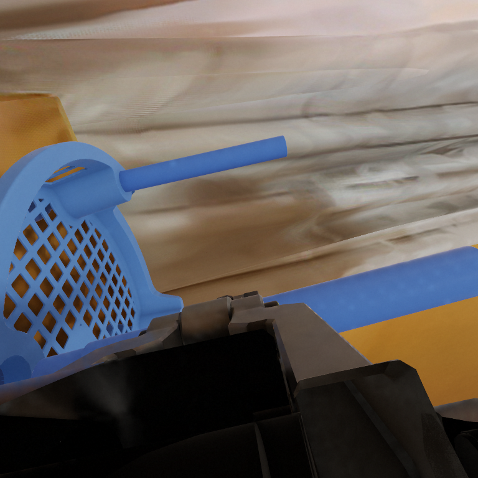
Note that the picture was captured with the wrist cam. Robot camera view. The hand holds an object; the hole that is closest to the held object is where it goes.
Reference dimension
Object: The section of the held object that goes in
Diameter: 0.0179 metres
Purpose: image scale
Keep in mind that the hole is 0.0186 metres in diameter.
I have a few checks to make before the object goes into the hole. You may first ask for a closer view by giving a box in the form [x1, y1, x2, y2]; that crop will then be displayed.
[0, 340, 120, 460]
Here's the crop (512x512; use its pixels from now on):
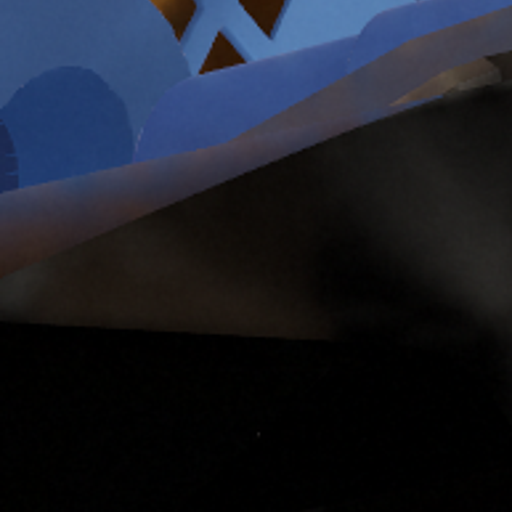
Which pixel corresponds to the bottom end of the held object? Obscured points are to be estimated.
x=188, y=179
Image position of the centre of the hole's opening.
x=61, y=171
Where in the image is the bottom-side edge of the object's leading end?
x=193, y=283
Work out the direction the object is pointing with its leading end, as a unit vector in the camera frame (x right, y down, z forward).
[-0.97, 0.24, -0.05]
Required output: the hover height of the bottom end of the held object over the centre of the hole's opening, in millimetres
12.2
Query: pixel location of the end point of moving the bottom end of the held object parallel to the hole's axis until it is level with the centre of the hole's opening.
x=62, y=207
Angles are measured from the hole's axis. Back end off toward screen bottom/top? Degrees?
Toward screen top, 2.2°
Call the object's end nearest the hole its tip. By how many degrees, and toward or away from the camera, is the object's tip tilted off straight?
2.3 degrees, toward the camera.
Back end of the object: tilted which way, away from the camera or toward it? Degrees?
Away from the camera, 2.3°
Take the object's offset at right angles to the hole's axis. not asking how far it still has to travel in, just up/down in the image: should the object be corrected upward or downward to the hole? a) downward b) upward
b
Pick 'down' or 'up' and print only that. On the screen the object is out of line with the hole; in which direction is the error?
down
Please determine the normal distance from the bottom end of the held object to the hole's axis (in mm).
3.2
